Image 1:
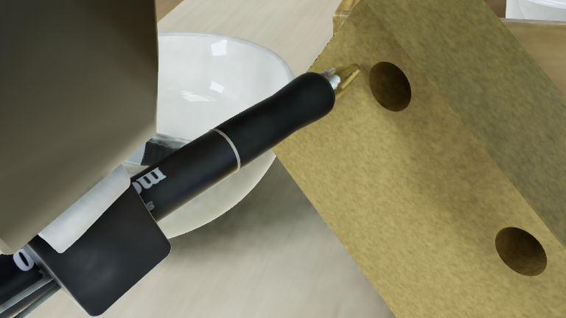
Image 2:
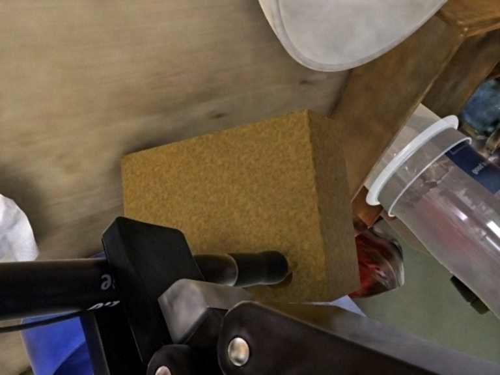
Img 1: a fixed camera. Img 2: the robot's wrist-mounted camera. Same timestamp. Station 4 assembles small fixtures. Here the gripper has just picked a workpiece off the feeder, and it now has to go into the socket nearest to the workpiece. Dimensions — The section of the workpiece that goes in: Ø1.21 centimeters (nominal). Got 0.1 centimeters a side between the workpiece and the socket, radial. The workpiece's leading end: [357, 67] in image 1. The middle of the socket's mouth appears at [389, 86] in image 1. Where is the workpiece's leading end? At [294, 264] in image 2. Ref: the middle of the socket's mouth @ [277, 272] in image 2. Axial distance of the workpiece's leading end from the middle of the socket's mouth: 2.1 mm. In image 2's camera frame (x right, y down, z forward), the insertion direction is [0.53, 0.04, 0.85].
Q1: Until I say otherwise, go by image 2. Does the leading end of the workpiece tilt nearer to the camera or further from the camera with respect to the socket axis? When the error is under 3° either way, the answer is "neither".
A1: neither
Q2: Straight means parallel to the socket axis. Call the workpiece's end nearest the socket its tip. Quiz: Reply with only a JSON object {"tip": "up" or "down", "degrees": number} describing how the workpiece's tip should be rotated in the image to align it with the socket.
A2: {"tip": "up", "degrees": 4}
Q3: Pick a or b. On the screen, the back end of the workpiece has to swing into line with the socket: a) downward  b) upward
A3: a
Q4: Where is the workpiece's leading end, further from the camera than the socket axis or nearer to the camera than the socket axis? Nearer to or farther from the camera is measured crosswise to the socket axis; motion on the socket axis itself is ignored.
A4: Nearer
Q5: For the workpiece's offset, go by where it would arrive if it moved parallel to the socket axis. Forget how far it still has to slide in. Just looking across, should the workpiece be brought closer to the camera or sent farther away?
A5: farther away
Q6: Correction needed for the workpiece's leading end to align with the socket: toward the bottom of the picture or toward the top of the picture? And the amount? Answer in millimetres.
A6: 1.5 mm down
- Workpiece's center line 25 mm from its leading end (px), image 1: [289, 109]
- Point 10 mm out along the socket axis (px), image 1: [364, 101]
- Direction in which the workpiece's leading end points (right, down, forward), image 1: [0.72, -0.48, 0.50]
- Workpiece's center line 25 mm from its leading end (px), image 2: [260, 268]
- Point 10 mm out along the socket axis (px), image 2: [264, 275]
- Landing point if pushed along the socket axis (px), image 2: [297, 264]
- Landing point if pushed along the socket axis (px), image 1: [362, 65]
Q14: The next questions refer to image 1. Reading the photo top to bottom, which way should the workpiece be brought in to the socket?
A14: Toward the bottom
